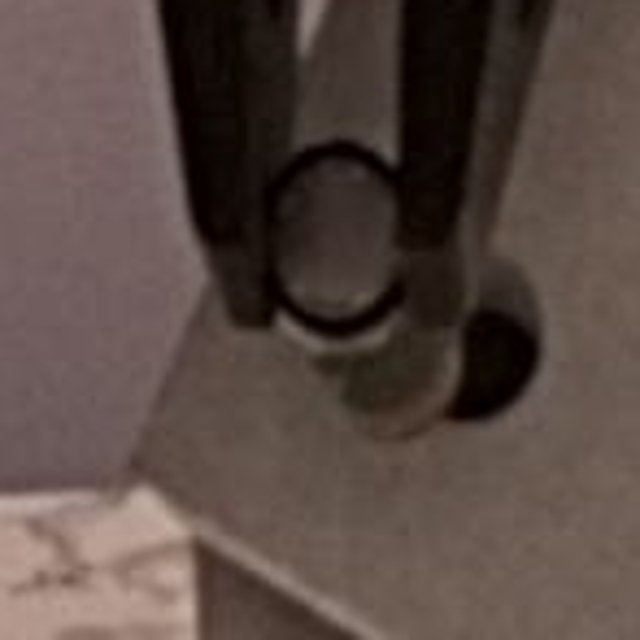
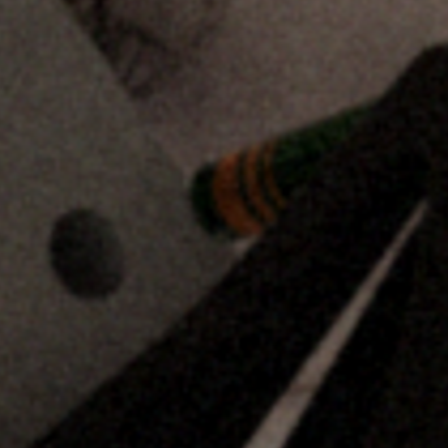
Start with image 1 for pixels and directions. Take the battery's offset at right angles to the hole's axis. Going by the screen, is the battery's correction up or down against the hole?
The correction is up on the screen.

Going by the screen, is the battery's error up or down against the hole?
The error is down on the screen.

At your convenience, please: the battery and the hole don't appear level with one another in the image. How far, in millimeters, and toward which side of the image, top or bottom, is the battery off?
Toward the bottom, 4.7 mm

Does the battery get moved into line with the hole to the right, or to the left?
right

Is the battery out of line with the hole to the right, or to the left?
left
